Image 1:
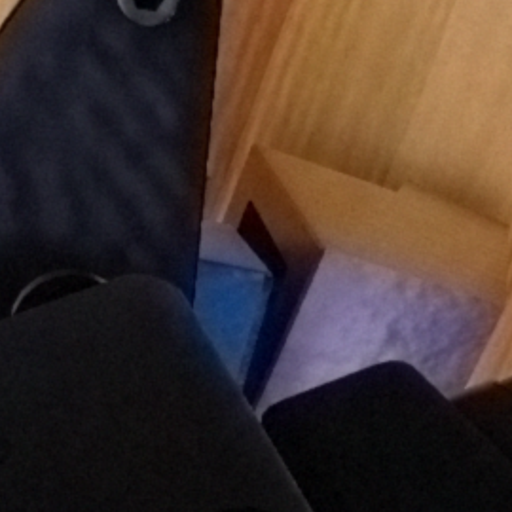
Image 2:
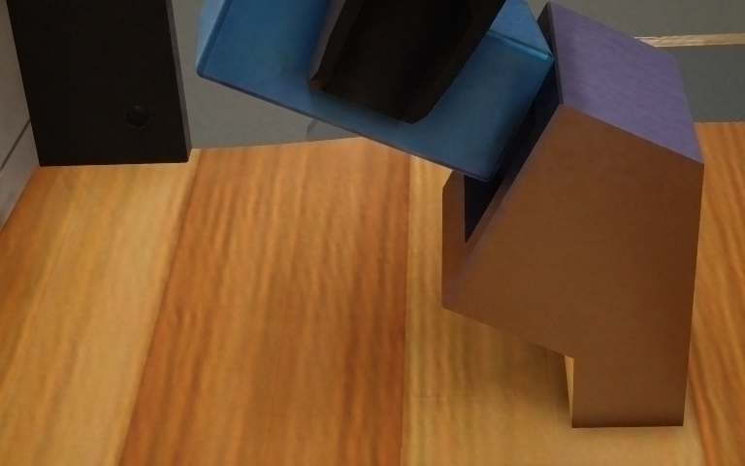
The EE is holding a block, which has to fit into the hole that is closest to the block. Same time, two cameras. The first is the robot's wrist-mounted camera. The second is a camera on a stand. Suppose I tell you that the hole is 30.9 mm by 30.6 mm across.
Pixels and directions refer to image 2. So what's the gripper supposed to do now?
Tilt the block's rear end 5° away from the camera, pivoting on its leading end. Roll it 7° clockwise, as seen from its rear end. Move the block 10.7 mm down in the image and 4.2 mm away from the camera. Then guide it straight in.

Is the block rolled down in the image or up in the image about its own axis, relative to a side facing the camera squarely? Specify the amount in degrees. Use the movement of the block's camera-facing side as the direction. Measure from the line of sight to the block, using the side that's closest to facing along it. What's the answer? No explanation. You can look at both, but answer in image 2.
18° down
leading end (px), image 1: [230, 338]
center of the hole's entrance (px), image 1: [232, 315]
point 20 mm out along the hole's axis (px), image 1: [114, 281]
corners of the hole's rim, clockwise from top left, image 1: [249, 197], [289, 268], [212, 445], [188, 351]
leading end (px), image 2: [512, 92]
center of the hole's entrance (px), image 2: [498, 145]
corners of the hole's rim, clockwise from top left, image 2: [530, 48], [537, 122], [465, 245], [463, 165]
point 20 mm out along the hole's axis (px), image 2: [407, 107]
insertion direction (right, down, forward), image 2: [0.91, 0.36, 0.19]
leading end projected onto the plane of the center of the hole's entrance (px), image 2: [524, 97]
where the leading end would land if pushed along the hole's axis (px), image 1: [247, 343]

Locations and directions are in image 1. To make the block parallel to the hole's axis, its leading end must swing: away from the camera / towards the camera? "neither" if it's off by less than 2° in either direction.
neither
